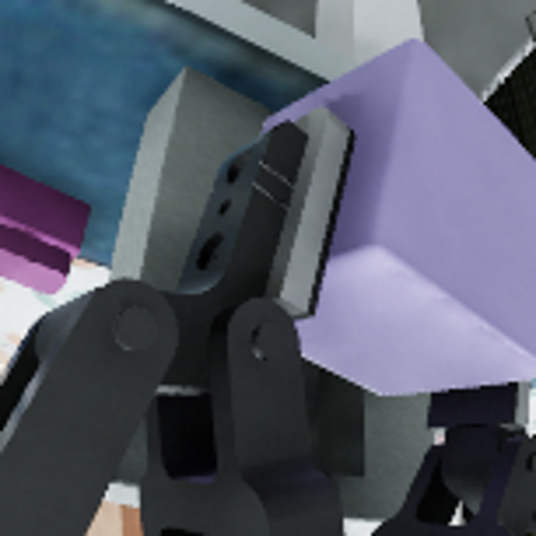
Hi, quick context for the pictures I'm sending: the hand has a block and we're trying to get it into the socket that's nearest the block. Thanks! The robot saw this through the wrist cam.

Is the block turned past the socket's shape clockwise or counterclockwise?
clockwise
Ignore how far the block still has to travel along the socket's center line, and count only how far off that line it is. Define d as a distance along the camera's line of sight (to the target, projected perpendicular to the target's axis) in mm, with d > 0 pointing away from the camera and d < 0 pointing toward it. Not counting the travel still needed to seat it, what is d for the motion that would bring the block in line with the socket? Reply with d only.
5.0
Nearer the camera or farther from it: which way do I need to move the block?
Farther from it.
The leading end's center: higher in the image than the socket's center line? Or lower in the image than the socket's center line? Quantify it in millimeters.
higher, 20.4 mm
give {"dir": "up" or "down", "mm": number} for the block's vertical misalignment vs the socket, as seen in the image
{"dir": "up", "mm": 20.4}
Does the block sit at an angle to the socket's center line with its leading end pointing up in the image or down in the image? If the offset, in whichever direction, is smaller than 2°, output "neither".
up
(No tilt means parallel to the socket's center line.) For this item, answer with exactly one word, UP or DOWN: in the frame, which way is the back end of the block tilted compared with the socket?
DOWN
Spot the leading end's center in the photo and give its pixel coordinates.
(322, 264)
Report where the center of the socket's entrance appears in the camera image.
(285, 378)
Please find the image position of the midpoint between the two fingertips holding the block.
(407, 228)
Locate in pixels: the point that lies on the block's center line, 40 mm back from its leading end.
(467, 220)
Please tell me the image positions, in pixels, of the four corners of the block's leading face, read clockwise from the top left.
(261, 122), (409, 235), (382, 397), (199, 304)
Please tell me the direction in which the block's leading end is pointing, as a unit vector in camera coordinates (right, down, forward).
[-0.72, 0.25, 0.65]
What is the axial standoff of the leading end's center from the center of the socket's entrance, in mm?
37.6 mm
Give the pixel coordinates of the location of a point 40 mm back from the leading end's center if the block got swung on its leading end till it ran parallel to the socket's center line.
(453, 180)
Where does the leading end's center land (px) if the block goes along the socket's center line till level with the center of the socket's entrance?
(237, 319)
